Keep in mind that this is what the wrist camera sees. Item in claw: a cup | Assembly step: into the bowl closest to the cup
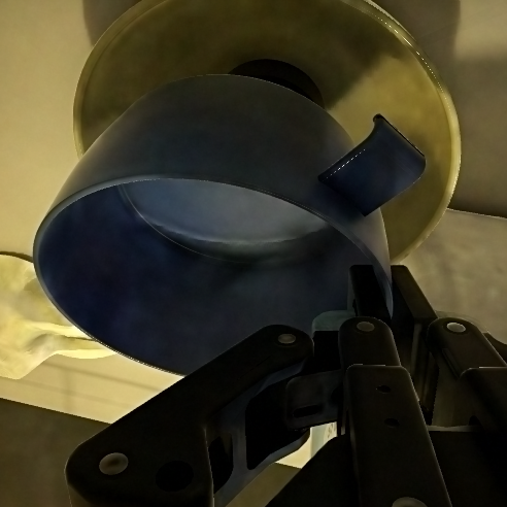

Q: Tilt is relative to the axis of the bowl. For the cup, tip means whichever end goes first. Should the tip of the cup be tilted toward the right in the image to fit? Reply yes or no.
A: yes
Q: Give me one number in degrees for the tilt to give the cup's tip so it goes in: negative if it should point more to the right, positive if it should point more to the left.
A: -2°
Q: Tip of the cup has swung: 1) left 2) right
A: 1
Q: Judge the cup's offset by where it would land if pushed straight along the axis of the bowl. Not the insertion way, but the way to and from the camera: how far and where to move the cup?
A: 0.9 mm farther from the camera
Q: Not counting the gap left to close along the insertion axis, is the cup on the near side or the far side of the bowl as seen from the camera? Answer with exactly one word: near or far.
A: near
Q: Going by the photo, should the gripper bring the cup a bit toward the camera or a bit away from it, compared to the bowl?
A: A bit away from the camera, 0.9 mm.
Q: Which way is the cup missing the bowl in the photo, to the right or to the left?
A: It's missing it to the left.
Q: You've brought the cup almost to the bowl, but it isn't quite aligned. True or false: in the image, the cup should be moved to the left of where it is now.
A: False
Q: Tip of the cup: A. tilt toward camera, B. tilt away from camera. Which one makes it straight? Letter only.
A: B
